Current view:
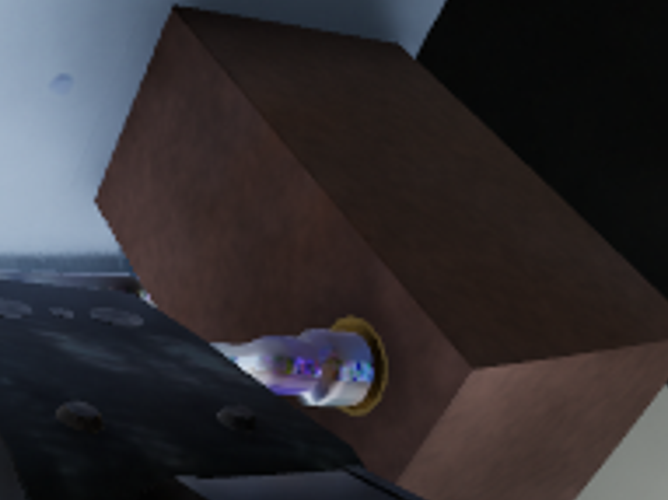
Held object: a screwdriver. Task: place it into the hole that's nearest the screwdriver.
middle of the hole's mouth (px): (352, 366)
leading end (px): (348, 369)
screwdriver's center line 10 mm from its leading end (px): (290, 366)
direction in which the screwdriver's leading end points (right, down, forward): [0.77, 0.18, 0.61]
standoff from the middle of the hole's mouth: 2.5 mm
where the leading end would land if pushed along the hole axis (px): (362, 368)
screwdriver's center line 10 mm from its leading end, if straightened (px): (292, 375)

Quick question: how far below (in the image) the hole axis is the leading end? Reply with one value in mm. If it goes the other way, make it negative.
0.4

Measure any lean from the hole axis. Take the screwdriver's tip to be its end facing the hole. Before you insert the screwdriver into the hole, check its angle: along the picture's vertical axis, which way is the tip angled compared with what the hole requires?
Down

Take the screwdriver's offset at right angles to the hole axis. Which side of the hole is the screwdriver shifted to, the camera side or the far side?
The camera side, 2.0 mm.
